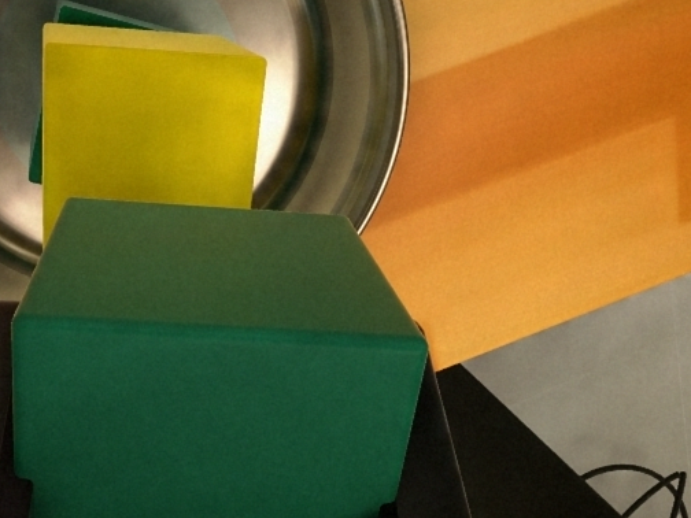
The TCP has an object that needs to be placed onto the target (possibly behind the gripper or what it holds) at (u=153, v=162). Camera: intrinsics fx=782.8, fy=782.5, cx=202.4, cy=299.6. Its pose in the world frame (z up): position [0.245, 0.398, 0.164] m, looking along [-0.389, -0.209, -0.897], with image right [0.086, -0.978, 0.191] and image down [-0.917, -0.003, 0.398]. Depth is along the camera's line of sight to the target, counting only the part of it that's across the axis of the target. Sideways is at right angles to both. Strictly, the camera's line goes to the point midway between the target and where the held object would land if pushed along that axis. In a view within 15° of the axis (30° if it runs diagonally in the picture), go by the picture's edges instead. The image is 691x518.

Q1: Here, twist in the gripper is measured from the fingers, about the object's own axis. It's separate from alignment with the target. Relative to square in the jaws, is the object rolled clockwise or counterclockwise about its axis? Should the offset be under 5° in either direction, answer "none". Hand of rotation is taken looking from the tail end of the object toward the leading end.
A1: none
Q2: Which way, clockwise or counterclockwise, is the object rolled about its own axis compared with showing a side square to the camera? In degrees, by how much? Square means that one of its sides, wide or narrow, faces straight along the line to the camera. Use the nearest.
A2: Clockwise, 7°
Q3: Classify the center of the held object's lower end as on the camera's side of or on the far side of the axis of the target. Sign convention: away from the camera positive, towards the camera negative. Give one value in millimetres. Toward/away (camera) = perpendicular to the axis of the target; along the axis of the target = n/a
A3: 11.4
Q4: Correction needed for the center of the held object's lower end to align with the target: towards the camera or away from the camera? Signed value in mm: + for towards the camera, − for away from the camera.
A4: 11.4
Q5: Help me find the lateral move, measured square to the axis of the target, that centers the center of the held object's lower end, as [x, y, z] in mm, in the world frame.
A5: [12.0, 1.8, 0.0]
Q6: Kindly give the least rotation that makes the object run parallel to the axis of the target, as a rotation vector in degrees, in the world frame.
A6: [9, 1, 0]
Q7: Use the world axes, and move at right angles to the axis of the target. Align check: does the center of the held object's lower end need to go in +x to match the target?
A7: Yes
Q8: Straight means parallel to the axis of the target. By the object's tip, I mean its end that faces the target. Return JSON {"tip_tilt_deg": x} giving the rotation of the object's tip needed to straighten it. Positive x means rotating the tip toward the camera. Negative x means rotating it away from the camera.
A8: {"tip_tilt_deg": 4}
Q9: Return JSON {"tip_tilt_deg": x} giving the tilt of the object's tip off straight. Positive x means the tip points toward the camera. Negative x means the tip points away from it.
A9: {"tip_tilt_deg": -4}
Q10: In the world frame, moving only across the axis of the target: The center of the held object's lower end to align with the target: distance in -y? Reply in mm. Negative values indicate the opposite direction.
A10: -1.8
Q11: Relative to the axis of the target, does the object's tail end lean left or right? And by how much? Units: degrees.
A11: Left, 8°
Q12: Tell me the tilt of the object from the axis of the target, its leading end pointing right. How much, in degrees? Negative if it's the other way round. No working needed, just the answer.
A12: 8
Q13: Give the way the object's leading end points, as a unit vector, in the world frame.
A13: [0.01, -0.16, -0.99]
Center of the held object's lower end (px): [197, 331]
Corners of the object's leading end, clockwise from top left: [64, 194], [349, 213], [311, 449], [62, 437]
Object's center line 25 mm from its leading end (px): [205, 469]
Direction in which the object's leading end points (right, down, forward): [-0.03, -0.40, 0.91]
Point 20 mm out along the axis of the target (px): [177, 205]
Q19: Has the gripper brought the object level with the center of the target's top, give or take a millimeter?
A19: No
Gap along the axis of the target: 28.0 mm
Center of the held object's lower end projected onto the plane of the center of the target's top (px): [161, 246]
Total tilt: 9°
